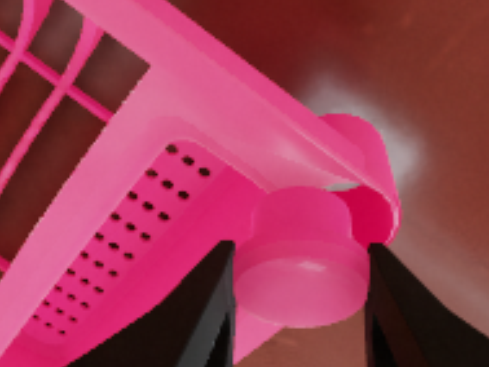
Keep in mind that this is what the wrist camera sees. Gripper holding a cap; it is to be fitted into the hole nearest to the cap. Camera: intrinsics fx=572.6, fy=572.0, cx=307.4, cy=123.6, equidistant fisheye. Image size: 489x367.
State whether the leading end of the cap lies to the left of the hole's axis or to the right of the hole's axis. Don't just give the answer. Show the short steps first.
Leading end at [301, 219], hole at [345, 223]
Gap along the axis ≈ 7.0 mm
Pushed straight in, it lands at [301, 201]
Its miss has a component of 42.8 px to the left
Scale that way ≈ 4.23 px/mm
Offset = 42.8 / 4.23 = 10.1 mm
Answer: left

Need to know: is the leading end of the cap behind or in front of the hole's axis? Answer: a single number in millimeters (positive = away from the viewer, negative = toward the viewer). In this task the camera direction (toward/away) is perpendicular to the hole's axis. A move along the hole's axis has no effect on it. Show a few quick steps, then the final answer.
Leading end at [301, 219], hole at [345, 223]
Gap along the axis ≈ 7.0 mm
Pushed straight in, it lands at [301, 201]
Its miss has a component of 24.9 px toward the viewer
Scale that way ≈ 3.36 px/mm
Offset = 24.9 / 3.36 = 7.4 mm
Answer: -7.4

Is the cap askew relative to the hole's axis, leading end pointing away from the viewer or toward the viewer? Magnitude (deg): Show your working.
Leading end at [301, 219]
20 mm back along its center line: [300, 295]
If it were straight, that would be at [301, 281]
The difference has a component of 15.9 px away from the viewer
At about 3.56 px/mm, that's 15.9 / 3.56 = 4.5 mm
Its rear end leans asin(4.5 / 20) = 13° that way, so its leading end points toward the viewer
Answer: toward, 13°

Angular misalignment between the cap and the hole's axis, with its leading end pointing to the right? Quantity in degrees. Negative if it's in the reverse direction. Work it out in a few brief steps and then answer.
Leading end at [301, 219]
20 mm back along its center line: [300, 295]
If it were straight, that would be at [301, 281]
The difference has a component of 2.2 px to the left
At about 5.06 px/mm, that's 2.2 / 5.06 = 0.4 mm
Its rear end leans asin(0.4 / 20) = 1° that way, so its leading end points to the right
Answer: +1

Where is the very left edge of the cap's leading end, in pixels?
[252, 221]

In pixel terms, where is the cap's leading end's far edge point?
[304, 248]

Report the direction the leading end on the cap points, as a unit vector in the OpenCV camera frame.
[-0.01, -0.66, 0.76]
